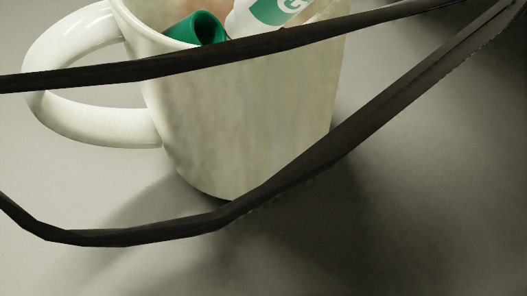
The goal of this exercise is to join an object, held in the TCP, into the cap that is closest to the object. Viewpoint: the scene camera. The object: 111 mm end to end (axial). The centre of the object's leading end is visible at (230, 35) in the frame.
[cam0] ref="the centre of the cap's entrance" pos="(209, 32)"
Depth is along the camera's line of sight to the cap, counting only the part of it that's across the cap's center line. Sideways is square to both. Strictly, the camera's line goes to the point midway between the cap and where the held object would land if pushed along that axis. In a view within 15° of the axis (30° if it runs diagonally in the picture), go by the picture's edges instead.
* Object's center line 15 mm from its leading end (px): (249, 18)
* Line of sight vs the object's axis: 33°
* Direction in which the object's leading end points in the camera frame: [-0.42, 0.31, 0.85]
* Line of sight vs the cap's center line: 49°
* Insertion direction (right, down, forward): [-0.65, 0.38, 0.66]

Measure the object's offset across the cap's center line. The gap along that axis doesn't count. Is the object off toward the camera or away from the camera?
away from the camera

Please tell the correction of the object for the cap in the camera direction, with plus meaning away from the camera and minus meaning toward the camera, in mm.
-4.3 mm

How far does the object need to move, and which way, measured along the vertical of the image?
4.7 mm toward the top

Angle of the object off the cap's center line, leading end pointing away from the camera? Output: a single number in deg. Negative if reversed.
+17

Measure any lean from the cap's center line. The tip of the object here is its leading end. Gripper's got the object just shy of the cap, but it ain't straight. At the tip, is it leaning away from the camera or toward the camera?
Away
